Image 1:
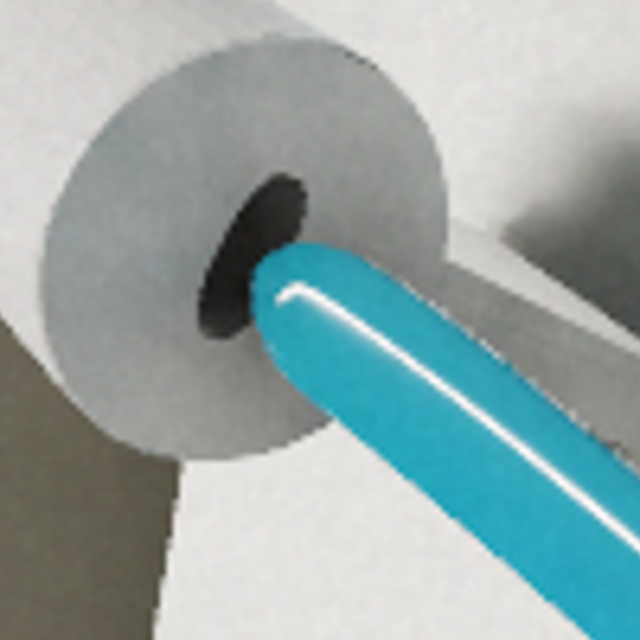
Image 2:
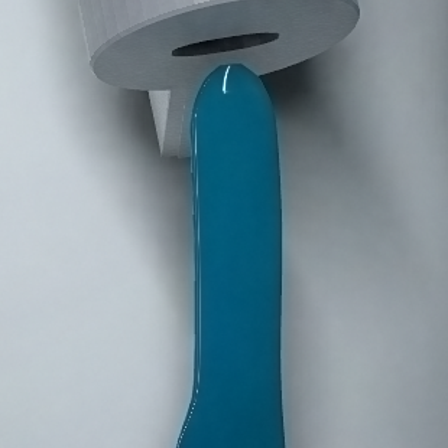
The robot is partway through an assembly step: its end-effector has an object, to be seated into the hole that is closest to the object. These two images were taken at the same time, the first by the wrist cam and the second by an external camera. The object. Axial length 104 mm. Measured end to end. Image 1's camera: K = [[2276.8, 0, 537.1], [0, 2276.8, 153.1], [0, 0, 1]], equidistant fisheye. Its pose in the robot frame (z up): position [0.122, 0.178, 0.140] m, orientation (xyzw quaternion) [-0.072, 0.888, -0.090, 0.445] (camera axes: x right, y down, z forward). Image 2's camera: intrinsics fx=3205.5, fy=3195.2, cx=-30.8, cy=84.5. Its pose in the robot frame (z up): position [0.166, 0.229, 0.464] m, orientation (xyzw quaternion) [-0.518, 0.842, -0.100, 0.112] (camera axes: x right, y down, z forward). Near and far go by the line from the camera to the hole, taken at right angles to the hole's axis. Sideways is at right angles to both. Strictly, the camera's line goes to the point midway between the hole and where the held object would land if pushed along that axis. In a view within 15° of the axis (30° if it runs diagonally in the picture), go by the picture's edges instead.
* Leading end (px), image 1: (265, 267)
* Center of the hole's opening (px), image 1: (251, 257)
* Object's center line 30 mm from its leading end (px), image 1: (533, 490)
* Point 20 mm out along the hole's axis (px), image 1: (362, 353)
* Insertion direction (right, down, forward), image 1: [-0.51, -0.32, 0.80]
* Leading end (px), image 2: (231, 64)
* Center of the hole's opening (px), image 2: (225, 44)
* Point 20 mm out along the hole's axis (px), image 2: (254, 184)
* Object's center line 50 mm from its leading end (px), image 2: (238, 426)
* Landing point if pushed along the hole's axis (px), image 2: (227, 43)
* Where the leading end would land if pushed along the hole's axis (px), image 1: (249, 254)
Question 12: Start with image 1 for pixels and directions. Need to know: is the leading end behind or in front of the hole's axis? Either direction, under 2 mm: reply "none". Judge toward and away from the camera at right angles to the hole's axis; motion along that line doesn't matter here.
none
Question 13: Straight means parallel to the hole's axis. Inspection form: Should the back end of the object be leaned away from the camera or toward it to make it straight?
The back end should be leaned 26° toward the camera.
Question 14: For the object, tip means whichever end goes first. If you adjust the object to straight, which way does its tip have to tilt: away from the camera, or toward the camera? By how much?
Away from the camera, 26 degrees
